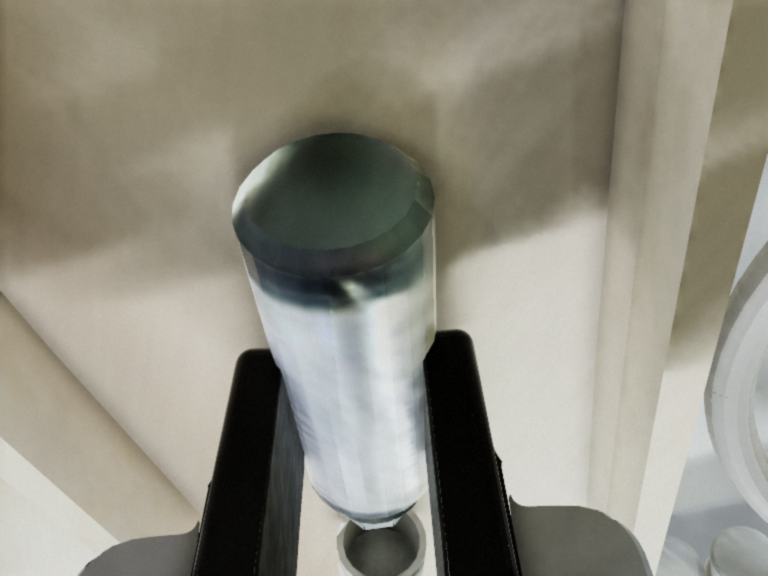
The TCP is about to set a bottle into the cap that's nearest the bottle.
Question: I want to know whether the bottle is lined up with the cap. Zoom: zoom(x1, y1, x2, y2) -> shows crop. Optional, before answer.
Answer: zoom(230, 306, 500, 576)
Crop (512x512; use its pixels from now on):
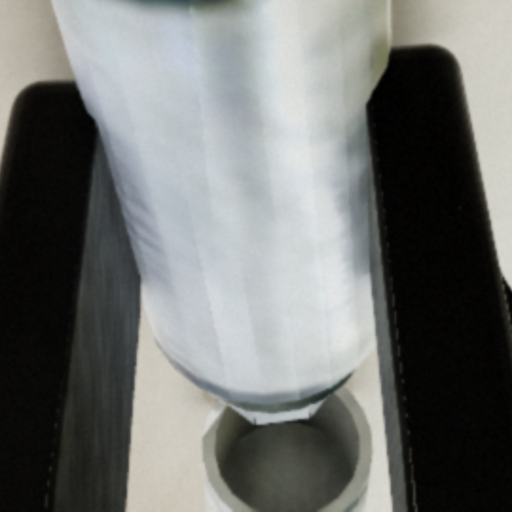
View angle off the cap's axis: 23 deg
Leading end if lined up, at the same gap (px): (288,377)
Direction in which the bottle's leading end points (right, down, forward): [0.06, 0.65, 0.76]
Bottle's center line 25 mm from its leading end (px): (254,225)
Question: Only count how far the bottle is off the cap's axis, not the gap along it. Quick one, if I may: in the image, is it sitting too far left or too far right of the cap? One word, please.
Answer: left
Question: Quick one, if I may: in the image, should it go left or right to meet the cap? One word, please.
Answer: right
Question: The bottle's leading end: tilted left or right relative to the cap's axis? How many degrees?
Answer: 4 deg right
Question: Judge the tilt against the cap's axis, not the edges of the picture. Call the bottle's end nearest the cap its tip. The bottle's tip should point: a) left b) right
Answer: a
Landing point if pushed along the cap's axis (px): (275,425)
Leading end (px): (275,358)
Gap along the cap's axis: 15.2 mm
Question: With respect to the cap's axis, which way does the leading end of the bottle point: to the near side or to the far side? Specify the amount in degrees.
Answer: 1 deg to the far side
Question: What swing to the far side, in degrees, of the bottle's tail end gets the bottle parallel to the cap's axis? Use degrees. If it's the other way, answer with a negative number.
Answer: +1
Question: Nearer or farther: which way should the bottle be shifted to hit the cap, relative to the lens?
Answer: Nearer
